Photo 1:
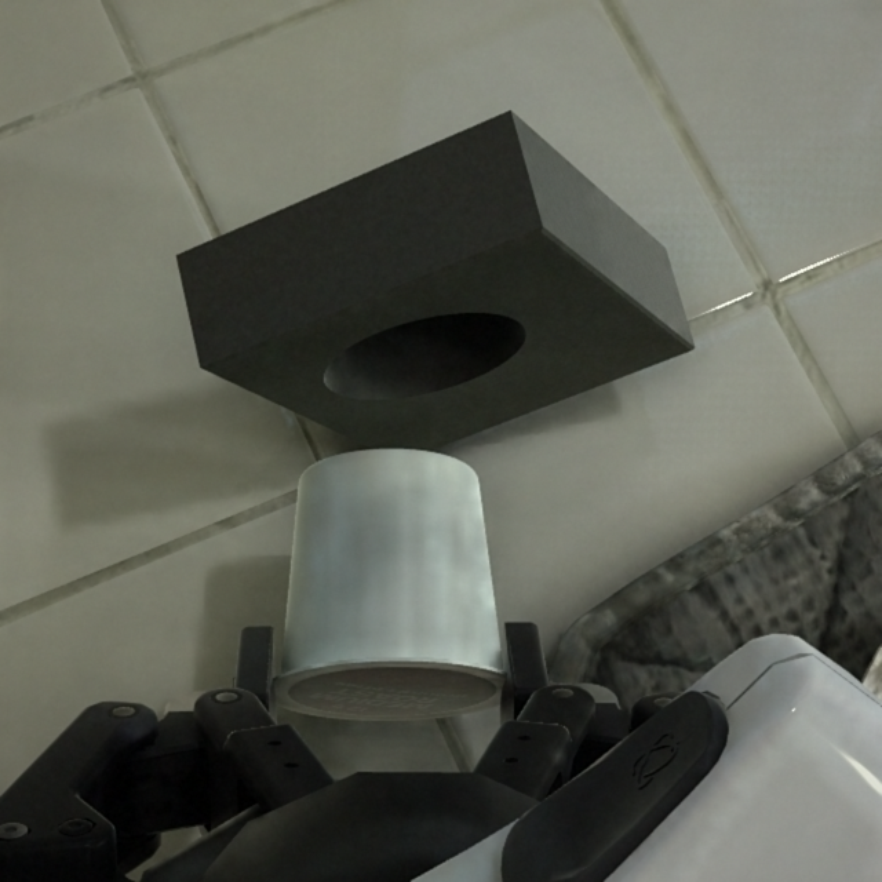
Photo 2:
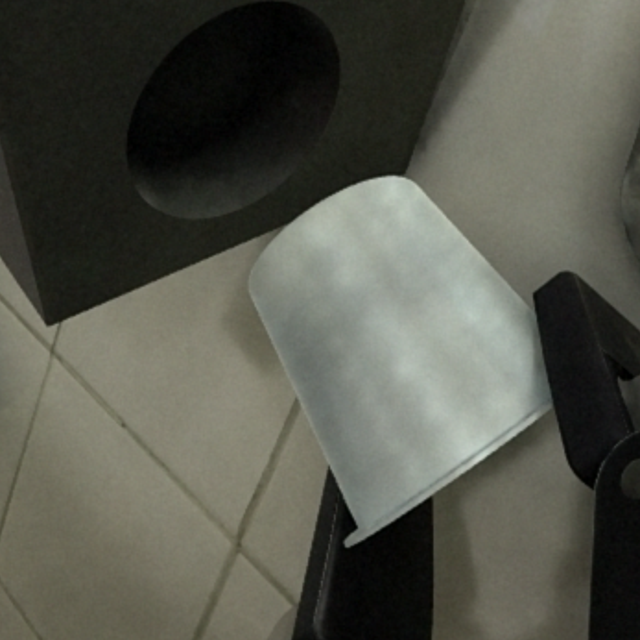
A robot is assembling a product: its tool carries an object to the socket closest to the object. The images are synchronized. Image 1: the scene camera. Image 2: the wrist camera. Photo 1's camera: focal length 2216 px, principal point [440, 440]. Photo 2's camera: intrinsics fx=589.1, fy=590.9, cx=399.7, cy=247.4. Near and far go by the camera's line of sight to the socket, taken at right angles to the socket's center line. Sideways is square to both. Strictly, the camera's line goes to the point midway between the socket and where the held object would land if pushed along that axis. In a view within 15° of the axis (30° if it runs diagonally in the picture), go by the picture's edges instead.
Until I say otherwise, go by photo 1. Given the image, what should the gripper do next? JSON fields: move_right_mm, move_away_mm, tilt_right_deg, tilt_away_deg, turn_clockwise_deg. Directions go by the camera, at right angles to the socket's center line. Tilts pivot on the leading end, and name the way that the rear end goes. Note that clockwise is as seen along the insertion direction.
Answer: {"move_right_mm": 12.8, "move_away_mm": -14.5, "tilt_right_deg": 12, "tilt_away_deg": 1, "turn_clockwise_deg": 0}
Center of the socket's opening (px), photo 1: [425, 357]
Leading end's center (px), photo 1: [388, 476]
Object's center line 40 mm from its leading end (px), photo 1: [391, 668]
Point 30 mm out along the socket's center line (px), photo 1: [460, 497]
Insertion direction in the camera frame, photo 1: [-0.23, -0.92, 0.32]
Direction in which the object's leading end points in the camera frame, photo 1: [-0.02, -0.94, 0.34]
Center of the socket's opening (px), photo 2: [245, 121]
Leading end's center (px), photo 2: [333, 238]
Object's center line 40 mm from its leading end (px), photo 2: [459, 426]
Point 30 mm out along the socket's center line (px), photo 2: [364, 233]
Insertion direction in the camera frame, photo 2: [-0.68, -0.63, 0.37]
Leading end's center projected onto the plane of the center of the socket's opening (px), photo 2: [277, 182]
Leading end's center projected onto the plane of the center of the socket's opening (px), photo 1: [369, 397]
